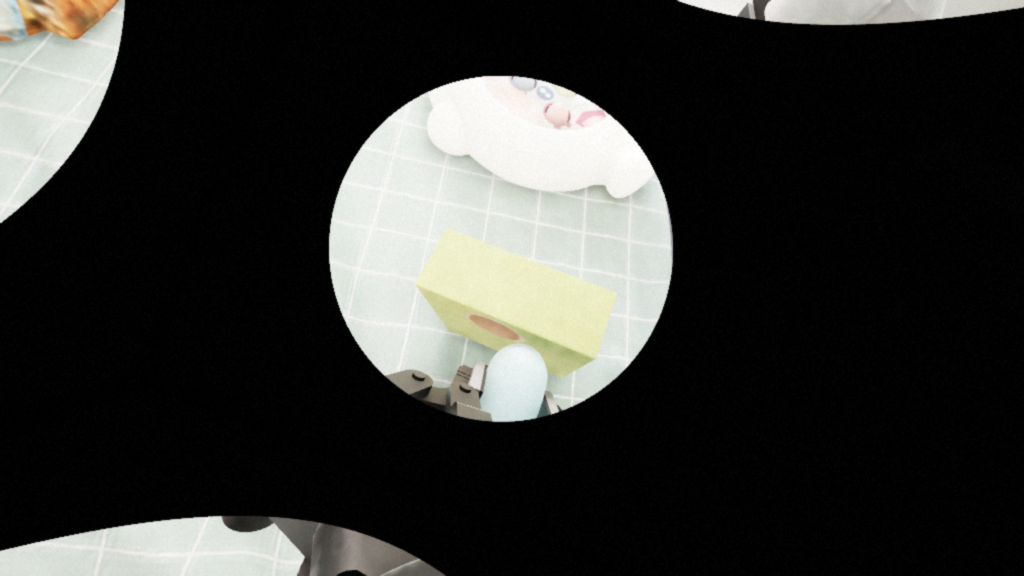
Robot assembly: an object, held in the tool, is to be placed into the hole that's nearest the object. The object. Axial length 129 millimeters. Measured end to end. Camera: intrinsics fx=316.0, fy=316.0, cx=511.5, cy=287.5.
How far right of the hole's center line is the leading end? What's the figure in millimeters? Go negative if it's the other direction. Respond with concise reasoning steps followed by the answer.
Leading end at [527, 345], hole at [494, 327]
Gap along the axis ≈ 4.1 mm
Pushed straight in, it lands at [530, 338]
Its miss has a component of 37.4 px right
Scale that way ≈ 1.81 px/mm
Offset = 37.4 / 1.81 = 20.7 mm
Answer: 20.7
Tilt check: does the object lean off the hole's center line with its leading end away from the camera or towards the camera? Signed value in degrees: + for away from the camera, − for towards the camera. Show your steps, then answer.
If it were straight, the object would be seen about 79° from end-on
It's seen about 75° from end-on
Its rear end leans 79 - 75 = 4° towards the camera, so its leading end points away from the camera
Answer: 4
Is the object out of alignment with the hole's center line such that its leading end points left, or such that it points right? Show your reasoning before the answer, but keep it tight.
Leading end at [527, 345]
30 mm back along its center line: [507, 402]
If it were straight, that would be at [505, 401]
The difference has a component of 2.6 px right
At about 2.03 px/mm, that's 2.6 / 2.03 = 1.3 mm
Its rear end leans asin(1.3 / 30) = 2° that way, so its leading end points left
Answer: Left
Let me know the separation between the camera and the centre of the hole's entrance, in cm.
18.3 cm
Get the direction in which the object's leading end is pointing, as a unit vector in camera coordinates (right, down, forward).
[0.34, -0.85, 0.40]
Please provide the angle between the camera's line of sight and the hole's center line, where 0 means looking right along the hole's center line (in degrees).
78°
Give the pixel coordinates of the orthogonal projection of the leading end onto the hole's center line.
[491, 334]
